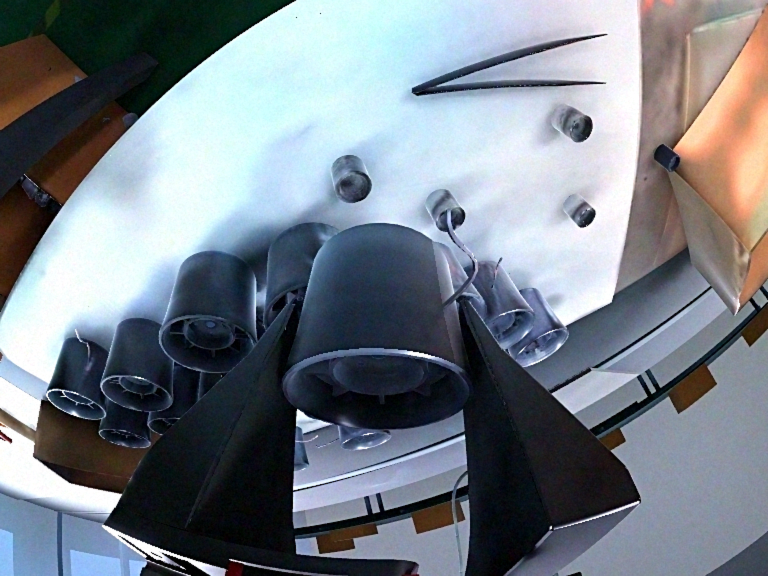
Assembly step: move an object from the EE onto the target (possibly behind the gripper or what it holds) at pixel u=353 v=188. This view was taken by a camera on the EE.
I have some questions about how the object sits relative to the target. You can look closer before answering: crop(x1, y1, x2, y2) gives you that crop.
crop(200, 130, 550, 480)
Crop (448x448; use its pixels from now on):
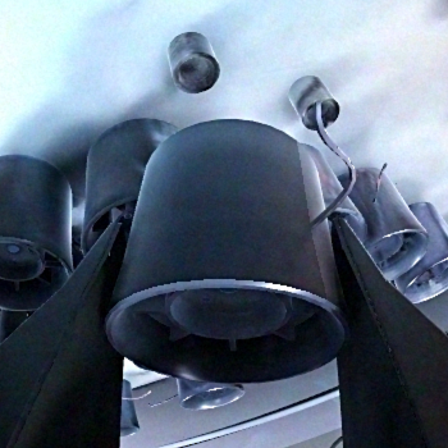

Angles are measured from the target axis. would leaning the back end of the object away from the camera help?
yes

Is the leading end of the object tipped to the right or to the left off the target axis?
Right

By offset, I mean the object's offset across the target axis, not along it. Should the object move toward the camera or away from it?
toward

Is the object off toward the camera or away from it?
away
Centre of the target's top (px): x=196, y=74
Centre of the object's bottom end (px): x=231, y=188
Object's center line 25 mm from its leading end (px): x=229, y=257
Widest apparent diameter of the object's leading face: 174 px
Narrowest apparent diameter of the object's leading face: 123 px
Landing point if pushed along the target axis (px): x=202, y=97
